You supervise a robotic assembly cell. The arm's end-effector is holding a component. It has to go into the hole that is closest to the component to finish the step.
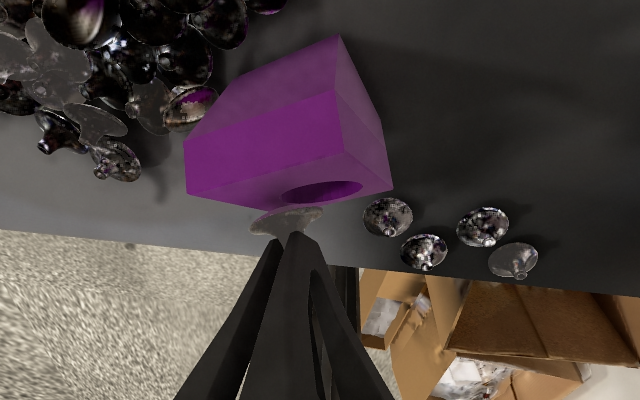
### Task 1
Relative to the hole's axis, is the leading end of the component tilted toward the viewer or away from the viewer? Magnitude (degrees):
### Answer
Away, 1°

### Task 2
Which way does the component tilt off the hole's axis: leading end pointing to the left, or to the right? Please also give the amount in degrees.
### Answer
Left, 7°

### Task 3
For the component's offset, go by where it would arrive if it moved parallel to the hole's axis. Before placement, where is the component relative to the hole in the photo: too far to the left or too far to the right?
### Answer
It's too far to the left.

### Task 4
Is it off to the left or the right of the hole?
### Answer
left

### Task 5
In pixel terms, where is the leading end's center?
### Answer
(283, 208)

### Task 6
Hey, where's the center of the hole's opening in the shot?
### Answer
(321, 193)

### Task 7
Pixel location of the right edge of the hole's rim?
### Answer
(362, 187)

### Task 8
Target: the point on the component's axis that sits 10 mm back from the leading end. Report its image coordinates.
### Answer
(290, 232)

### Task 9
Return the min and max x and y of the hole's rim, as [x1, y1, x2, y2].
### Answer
[279, 180, 362, 203]

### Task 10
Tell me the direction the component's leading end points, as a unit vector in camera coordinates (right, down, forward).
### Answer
[-0.27, -0.94, 0.22]

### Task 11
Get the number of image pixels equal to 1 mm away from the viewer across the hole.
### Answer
0.6

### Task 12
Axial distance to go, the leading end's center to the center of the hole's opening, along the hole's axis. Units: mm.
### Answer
4.4 mm

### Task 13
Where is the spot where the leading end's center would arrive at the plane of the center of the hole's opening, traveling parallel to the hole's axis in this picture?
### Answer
(282, 197)

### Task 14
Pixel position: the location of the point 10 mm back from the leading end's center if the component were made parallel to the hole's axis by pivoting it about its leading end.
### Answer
(287, 233)

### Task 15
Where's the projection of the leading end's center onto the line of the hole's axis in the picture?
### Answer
(322, 203)

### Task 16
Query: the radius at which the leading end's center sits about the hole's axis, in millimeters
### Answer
15.7 mm
